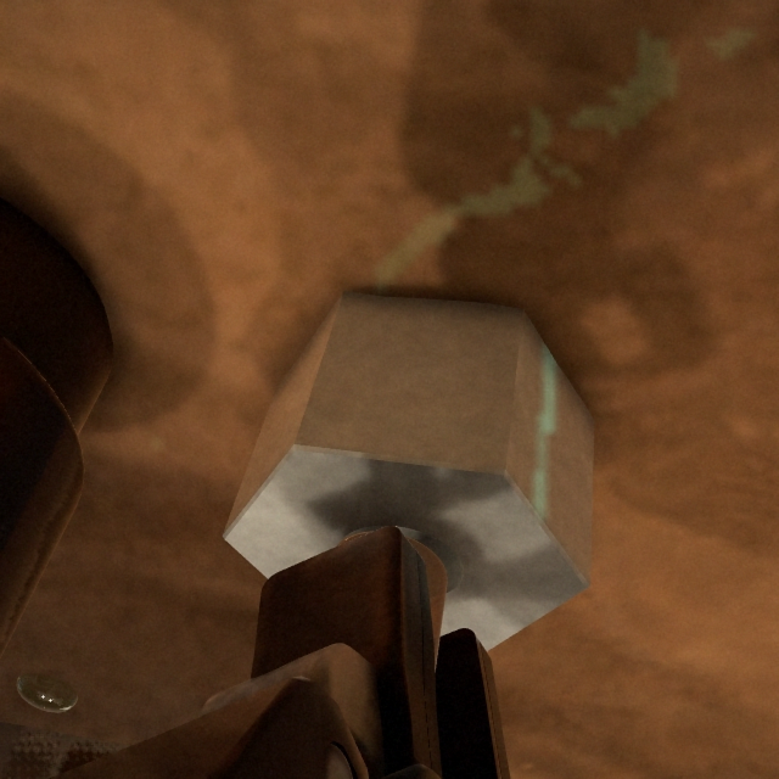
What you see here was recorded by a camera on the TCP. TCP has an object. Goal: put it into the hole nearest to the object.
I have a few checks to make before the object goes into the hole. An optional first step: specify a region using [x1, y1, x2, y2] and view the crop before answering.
[230, 410, 500, 680]
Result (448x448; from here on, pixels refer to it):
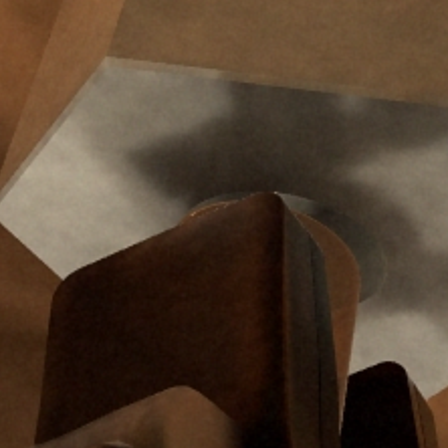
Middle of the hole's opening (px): (282, 253)
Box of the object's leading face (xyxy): [168, 195, 361, 322]
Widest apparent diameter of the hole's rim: 213 px
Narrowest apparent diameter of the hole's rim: 113 px
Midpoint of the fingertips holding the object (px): (247, 345)
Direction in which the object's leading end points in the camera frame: [0.18, -0.63, 0.75]
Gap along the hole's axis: 2.3 mm
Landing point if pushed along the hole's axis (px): (268, 240)
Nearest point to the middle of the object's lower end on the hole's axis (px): (278, 274)

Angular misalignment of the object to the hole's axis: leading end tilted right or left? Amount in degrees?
1.1° right

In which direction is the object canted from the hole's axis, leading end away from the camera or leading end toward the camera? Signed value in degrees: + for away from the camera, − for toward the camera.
5.9

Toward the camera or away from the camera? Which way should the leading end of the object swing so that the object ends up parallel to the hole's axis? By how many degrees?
5.9° toward

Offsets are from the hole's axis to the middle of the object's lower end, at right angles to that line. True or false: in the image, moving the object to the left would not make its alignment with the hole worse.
False

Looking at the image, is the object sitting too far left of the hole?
Yes
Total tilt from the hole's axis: 6.0°
